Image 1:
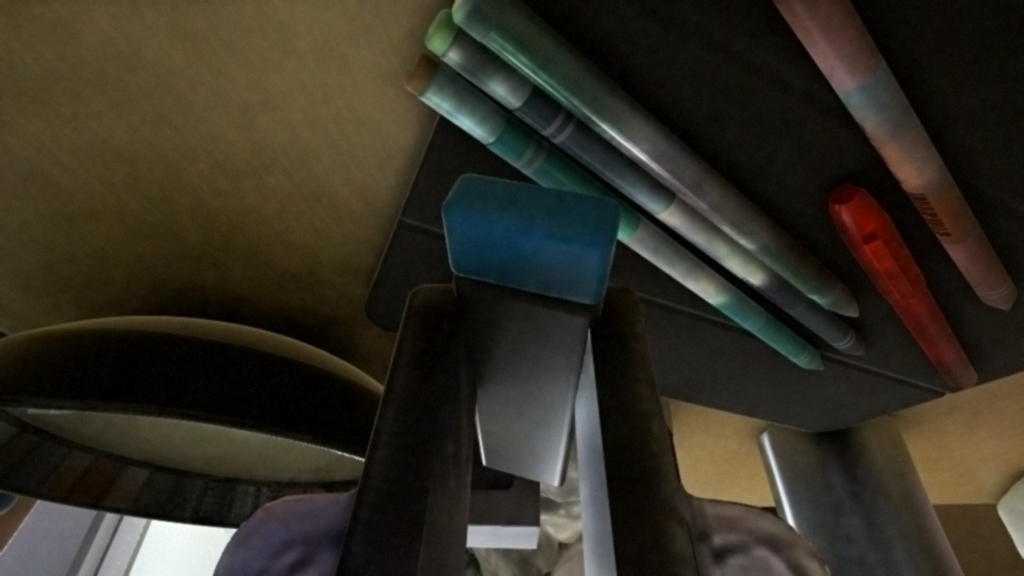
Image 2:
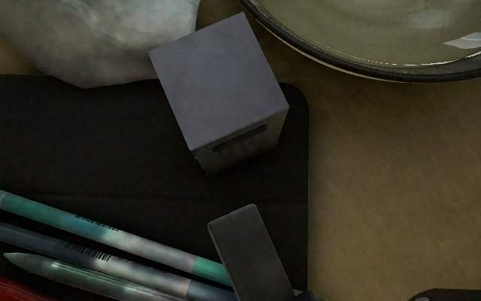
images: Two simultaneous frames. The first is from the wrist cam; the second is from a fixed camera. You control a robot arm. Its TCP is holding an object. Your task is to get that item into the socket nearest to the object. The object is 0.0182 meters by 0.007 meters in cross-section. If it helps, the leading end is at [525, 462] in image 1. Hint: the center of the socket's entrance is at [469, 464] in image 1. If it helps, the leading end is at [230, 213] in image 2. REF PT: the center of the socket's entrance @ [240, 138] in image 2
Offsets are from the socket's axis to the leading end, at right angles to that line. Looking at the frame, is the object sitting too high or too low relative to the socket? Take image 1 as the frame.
Too low
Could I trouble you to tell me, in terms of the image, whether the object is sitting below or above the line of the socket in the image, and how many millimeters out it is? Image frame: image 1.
Below, 6.3 mm
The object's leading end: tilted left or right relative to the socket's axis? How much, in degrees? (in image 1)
0°
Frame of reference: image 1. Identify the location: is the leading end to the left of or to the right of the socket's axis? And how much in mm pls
14.4 mm right
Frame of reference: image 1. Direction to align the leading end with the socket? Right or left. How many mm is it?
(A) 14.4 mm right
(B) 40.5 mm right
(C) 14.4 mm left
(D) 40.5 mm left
C
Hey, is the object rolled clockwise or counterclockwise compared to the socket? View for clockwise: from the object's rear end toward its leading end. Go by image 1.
Clockwise
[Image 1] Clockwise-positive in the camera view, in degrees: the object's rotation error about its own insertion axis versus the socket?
15°
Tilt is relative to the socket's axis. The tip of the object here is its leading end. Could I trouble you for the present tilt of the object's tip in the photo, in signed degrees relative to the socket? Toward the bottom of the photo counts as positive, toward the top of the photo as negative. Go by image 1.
+5°
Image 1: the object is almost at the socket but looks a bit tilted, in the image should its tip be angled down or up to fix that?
its tip should be angled up.
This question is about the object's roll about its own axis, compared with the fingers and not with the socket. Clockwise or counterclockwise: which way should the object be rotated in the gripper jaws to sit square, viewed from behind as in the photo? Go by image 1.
Counterclockwise
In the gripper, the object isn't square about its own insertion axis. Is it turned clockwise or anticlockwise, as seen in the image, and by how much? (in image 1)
clockwise, 14°
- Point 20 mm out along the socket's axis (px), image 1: [462, 440]
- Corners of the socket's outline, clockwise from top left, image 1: [428, 440], [514, 442], [513, 490], [422, 488]
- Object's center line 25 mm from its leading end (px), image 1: [526, 409]
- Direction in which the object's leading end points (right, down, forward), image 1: [0.01, 0.65, 0.76]
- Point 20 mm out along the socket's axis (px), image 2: [262, 187]
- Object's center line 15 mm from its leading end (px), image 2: [247, 253]
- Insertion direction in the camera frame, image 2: [-0.41, -0.90, 0.18]
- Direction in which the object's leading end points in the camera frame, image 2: [-0.40, -0.91, 0.09]
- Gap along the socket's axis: 24.2 mm
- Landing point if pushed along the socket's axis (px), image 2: [203, 151]
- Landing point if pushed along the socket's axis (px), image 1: [524, 489]
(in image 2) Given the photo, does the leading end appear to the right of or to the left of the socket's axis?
Left
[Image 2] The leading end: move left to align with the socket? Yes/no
No
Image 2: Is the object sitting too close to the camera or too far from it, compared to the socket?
Too close
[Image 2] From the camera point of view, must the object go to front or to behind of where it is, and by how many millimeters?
To behind, 6.3 mm
